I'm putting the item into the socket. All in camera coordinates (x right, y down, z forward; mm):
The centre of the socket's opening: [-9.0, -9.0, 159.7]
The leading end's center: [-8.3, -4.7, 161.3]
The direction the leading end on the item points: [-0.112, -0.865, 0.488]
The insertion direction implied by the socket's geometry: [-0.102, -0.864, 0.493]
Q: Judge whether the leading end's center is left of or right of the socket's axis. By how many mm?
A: 0 mm

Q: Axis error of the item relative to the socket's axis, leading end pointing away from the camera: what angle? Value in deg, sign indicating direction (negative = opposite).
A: 0

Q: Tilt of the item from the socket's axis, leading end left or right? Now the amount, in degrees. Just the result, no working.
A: Left, 1°

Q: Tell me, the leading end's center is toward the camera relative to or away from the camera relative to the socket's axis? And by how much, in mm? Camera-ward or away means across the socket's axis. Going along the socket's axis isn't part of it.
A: Away, 4 mm
